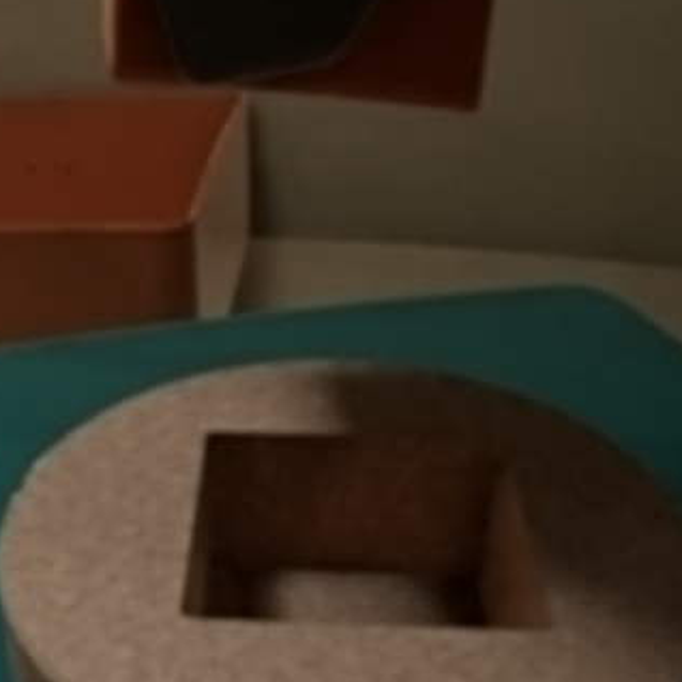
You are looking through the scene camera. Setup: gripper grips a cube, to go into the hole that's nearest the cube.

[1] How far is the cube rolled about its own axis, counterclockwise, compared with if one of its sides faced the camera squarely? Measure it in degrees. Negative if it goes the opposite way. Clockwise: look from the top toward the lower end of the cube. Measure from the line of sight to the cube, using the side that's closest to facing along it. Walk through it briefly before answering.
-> Across its lower end, its midline runs from [105, 57] to [428, 83]
Square to the camera, that would run from [107, 53] to [434, 88]
So it's rolled about 10° counterclockwise
Answer: 10

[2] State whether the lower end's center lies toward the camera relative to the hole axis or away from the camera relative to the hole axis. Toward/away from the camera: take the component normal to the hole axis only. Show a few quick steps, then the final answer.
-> Lower end at [271, 67], hole at [362, 517]
Gap along the axis ≈ 36.5 mm
Pushed straight in, it lands at [276, 416]
Its miss has a component of 95.7 px away from the camera
Scale that way ≈ 5.33 px/mm
Offset = 95.7 / 5.33 = 18.0 mm
Answer: Away

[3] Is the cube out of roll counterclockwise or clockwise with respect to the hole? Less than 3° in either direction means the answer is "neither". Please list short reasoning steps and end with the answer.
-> Across its lower end, its midline runs from [105, 57] to [428, 83]
Matched to the hole, that would run from [107, 53] to [434, 88]
So it's rolled about 9° counterclockwise
Answer: Counterclockwise

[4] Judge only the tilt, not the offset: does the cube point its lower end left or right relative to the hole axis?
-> Left
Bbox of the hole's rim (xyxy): [178, 430, 556, 631]
